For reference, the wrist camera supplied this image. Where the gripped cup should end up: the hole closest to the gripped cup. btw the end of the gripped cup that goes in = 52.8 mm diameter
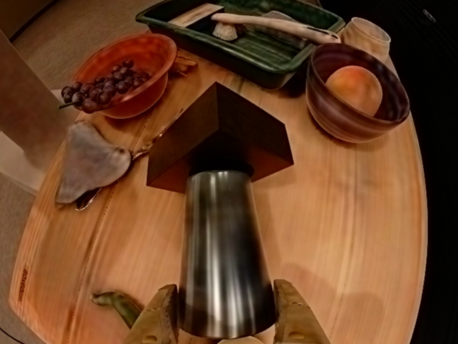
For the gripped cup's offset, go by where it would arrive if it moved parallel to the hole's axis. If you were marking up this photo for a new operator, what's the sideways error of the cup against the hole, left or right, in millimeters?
Left, 2.8 mm
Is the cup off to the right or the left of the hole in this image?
The left
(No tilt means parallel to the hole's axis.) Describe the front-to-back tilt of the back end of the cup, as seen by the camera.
Leaning away from the camera
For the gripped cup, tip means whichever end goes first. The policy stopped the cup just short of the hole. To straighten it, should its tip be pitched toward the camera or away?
Its tip should be pitched away from the camera.
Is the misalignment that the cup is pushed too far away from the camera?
No
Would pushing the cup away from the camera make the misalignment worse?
No
